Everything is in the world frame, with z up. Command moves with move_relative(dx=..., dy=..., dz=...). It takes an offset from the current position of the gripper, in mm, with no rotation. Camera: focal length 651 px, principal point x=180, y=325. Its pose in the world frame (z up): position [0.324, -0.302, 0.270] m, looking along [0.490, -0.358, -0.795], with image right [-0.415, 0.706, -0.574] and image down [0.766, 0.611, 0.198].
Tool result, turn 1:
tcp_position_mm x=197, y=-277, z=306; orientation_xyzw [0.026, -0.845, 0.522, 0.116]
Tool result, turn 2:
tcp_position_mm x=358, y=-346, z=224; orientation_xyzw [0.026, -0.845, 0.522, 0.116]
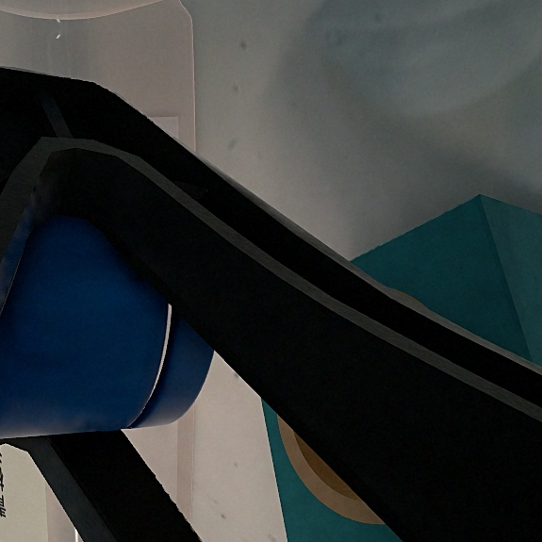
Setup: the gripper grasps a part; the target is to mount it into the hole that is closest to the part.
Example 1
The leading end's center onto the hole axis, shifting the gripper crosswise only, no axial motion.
move_relative(dx=16, dy=2, dz=1)

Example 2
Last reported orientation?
[0.026, -0.845, 0.522, 0.116]

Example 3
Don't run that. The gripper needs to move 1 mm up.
move_relative(dx=0, dy=0, dz=1)
